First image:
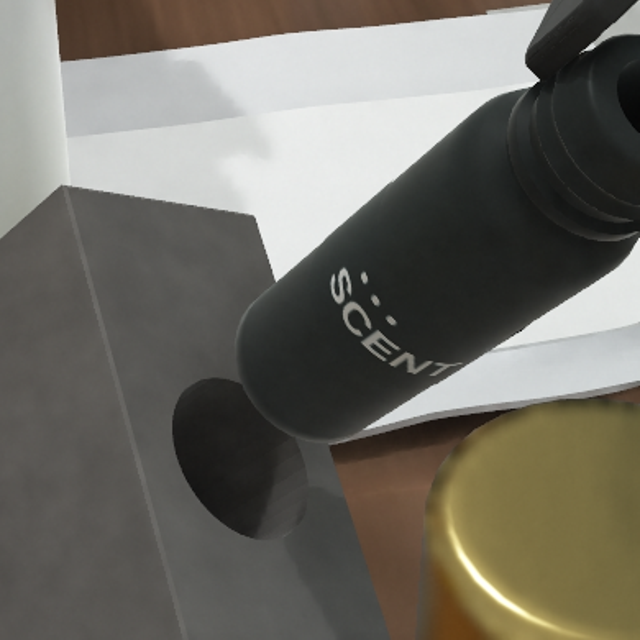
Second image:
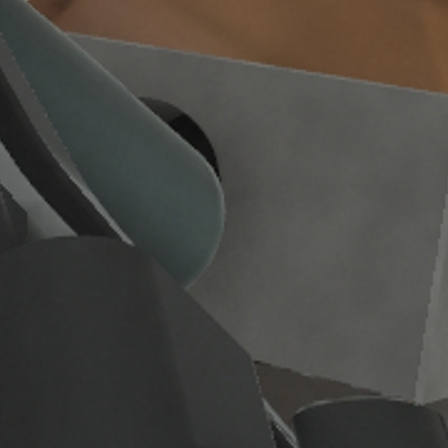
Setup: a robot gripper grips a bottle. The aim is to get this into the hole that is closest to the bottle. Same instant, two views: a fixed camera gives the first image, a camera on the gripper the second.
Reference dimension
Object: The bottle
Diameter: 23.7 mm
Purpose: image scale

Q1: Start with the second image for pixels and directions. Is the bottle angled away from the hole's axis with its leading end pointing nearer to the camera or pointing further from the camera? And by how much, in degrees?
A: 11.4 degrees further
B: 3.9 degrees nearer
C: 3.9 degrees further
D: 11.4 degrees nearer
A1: B
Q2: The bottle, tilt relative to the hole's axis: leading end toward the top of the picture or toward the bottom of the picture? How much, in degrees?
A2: down, 18.7 degrees
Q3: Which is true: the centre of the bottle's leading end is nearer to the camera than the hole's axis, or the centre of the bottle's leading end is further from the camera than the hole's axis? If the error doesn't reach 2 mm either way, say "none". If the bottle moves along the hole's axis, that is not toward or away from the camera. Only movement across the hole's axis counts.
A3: nearer
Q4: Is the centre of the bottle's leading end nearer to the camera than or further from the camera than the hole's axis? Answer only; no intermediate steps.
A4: nearer
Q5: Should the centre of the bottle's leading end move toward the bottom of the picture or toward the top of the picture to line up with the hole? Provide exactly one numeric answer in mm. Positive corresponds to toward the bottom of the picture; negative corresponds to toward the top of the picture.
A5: -5.0
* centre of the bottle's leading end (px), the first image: (305, 366)
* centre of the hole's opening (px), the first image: (242, 456)
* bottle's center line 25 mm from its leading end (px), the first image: (391, 302)
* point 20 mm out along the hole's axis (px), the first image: (336, 396)
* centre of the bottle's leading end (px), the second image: (145, 226)
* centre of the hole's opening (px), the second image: (135, 188)
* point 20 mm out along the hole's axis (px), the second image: (72, 184)
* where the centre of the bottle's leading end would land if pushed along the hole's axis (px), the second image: (185, 227)
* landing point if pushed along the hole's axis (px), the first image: (245, 406)
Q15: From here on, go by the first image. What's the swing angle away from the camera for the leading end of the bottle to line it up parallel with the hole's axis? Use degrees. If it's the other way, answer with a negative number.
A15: -19.0
